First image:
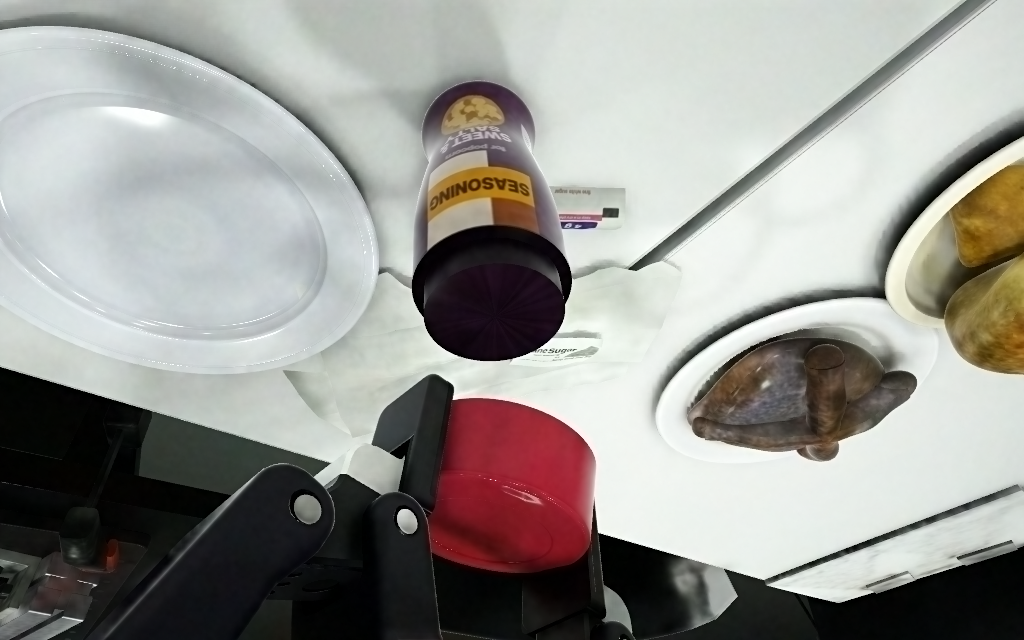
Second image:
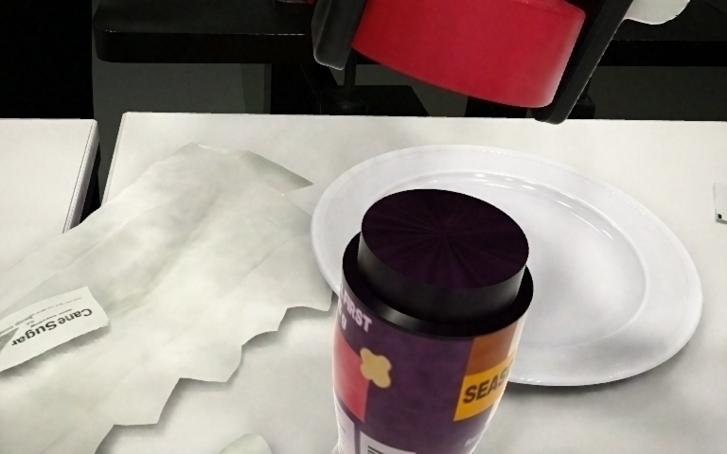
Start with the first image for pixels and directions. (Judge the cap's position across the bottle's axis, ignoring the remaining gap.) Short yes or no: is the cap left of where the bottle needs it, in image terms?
Yes
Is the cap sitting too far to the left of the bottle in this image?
Yes
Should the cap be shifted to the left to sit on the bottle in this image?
No
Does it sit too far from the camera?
Yes.
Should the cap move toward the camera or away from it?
toward
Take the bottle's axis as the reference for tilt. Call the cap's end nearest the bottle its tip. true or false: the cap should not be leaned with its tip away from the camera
true
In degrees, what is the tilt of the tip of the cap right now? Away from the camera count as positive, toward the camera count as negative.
+3°
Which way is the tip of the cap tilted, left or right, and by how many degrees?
Right, 14 degrees
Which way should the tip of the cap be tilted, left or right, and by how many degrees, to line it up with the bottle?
Left, 14 degrees
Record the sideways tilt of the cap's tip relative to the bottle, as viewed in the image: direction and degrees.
Right, 14°
